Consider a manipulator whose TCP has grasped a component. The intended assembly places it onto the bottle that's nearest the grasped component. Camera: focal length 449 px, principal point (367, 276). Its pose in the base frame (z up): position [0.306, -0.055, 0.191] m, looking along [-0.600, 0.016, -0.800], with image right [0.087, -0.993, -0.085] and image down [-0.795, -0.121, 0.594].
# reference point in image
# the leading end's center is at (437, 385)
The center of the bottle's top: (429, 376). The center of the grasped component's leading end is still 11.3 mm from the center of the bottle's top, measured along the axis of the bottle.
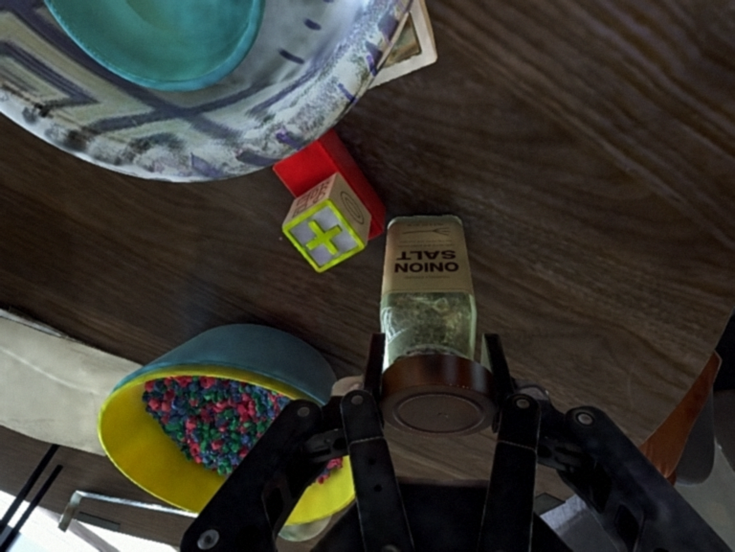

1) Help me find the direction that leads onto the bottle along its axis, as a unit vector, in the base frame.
[0.00, 0.00, -1.00]

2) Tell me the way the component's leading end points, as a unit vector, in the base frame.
[0.18, 0.02, -0.98]

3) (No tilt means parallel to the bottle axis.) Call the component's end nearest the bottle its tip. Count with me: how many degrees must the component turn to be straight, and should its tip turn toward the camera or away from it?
10 degrees, away from the camera.

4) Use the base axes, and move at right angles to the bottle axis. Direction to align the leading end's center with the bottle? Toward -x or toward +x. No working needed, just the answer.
-x

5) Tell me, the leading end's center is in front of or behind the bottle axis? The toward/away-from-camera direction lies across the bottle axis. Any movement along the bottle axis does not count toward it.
In front

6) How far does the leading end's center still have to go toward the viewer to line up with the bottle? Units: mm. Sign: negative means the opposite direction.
-7.8
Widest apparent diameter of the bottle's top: 91 px
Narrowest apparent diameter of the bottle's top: 61 px
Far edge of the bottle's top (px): (430, 405)
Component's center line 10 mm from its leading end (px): (437, 408)
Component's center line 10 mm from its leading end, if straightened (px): (438, 406)
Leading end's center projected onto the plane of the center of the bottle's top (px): (436, 363)
